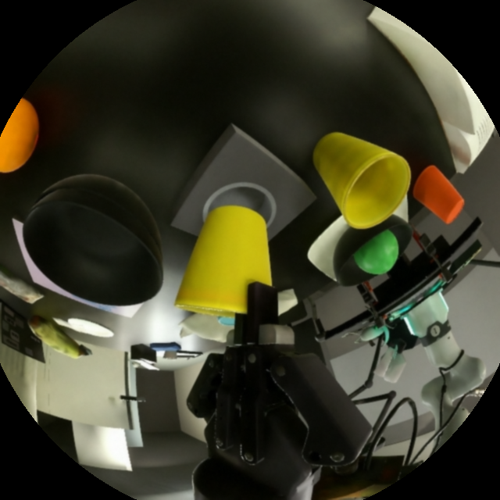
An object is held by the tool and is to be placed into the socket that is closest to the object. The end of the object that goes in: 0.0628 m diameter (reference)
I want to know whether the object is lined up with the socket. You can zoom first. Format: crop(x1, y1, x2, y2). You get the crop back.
crop(160, 130, 370, 340)
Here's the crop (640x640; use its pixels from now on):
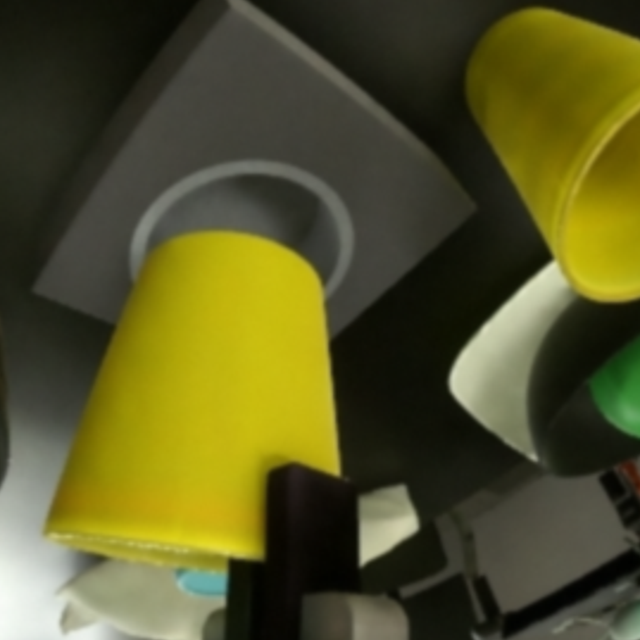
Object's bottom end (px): [231, 282]
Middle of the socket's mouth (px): [243, 259]
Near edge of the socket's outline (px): [227, 176]
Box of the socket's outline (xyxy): [143, 173, 340, 330]
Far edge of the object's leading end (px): [248, 325]
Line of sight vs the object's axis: 58.7°
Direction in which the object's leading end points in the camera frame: [0.09, -0.91, 0.40]
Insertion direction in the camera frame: [-0.18, -0.75, 0.63]
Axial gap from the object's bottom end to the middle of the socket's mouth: 11 mm
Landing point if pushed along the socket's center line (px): [227, 260]
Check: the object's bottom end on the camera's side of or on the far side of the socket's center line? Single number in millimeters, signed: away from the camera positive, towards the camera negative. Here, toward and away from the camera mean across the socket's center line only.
-1
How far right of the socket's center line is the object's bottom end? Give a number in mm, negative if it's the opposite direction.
-5
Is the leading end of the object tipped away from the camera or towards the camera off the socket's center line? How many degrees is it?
Towards, 15.1°
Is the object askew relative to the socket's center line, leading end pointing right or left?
Right
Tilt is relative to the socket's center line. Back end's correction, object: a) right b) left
a
